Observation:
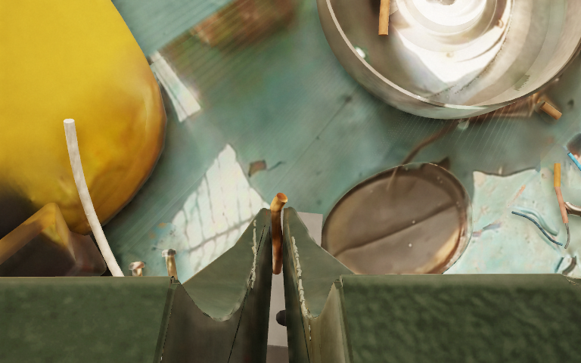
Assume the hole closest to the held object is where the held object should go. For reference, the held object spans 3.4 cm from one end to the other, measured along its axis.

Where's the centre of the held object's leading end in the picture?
[276, 270]
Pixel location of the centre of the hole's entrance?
[286, 317]
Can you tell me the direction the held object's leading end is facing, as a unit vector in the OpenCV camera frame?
[-0.02, 0.76, 0.64]
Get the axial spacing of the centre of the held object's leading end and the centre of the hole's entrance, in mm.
23
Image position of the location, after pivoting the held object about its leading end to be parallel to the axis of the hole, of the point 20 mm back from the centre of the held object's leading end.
[277, 229]
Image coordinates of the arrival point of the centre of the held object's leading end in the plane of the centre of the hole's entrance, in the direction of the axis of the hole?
[275, 311]
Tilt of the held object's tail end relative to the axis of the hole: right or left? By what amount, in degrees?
1° left
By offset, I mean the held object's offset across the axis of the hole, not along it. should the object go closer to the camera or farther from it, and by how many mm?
closer to the camera, 3 mm
